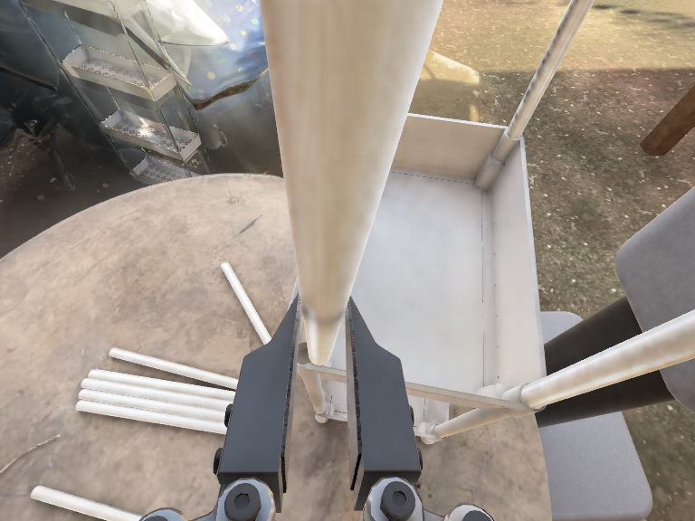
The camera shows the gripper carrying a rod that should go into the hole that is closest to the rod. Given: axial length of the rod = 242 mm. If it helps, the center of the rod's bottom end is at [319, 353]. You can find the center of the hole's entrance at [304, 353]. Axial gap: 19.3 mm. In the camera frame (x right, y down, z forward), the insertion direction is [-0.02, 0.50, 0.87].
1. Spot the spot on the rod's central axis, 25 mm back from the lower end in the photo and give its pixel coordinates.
[320, 347]
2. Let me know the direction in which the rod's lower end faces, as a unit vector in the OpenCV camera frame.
[-0.08, 0.37, 0.93]
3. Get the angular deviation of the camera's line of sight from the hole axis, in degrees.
16°
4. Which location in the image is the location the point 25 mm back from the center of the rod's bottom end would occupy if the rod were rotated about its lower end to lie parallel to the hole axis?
[317, 341]
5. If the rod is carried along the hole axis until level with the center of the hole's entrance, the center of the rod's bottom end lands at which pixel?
[321, 361]
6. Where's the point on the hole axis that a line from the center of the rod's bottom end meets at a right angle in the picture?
[301, 345]
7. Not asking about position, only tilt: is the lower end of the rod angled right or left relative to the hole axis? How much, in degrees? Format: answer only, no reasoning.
left, 1°
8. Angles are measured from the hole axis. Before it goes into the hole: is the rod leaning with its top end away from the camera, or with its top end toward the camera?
toward
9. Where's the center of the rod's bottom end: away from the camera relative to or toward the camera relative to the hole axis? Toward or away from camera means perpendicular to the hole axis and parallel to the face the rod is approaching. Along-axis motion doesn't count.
toward
